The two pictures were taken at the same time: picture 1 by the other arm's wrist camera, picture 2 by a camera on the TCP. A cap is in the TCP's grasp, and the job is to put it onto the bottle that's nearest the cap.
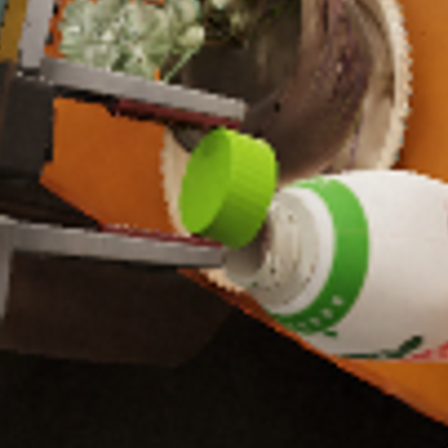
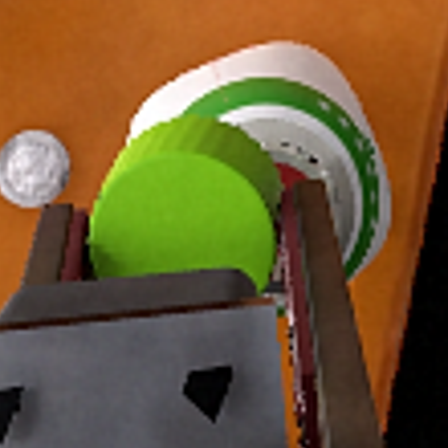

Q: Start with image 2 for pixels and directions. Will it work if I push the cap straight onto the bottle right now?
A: No. Swing the cap's back end 6° right and 15° up in the image, pivoting on its leading end. Shift the cap 13.4 mm right and 4.2 mm down in the image. Then slide it straight on.
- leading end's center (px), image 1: (246, 195)
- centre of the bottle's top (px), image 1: (246, 243)
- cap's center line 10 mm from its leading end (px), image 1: (220, 186)
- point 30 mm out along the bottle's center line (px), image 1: (180, 232)
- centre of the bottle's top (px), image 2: (270, 220)
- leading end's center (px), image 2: (195, 203)
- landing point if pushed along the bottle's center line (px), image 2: (196, 196)
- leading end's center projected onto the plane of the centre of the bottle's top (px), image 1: (263, 199)
